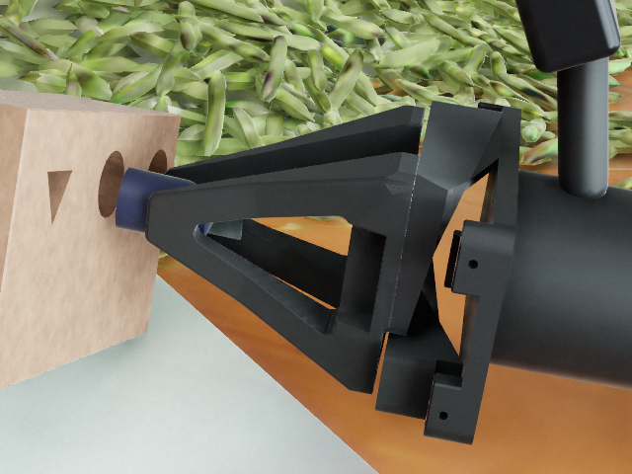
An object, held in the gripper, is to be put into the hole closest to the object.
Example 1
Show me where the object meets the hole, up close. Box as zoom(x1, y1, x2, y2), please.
zoom(0, 70, 270, 340)
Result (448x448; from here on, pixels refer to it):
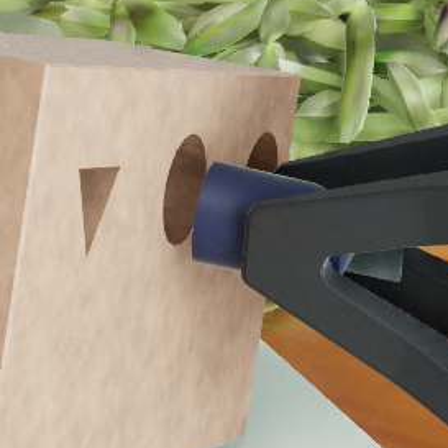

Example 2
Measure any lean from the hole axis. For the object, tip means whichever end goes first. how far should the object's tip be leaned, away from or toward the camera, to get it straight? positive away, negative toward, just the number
+8.4°

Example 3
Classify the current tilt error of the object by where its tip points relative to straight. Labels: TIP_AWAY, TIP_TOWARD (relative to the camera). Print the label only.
TIP_TOWARD

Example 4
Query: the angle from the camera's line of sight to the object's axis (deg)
79.1°

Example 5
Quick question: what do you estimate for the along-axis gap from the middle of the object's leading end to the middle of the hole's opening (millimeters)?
4.8 mm

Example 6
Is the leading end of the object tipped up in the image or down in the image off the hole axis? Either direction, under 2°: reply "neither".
neither

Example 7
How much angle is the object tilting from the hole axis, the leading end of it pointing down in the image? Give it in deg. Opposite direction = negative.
-1.3

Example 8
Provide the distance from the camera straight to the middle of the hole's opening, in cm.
44.7 cm

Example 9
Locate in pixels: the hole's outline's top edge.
(195, 133)

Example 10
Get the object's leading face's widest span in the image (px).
103 px

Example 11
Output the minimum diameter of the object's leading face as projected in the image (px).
20 px

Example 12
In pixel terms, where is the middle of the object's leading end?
(206, 211)

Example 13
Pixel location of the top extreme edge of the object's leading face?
(216, 160)

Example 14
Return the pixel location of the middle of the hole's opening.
(184, 189)

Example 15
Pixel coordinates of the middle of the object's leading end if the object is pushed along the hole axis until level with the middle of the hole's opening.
(181, 206)
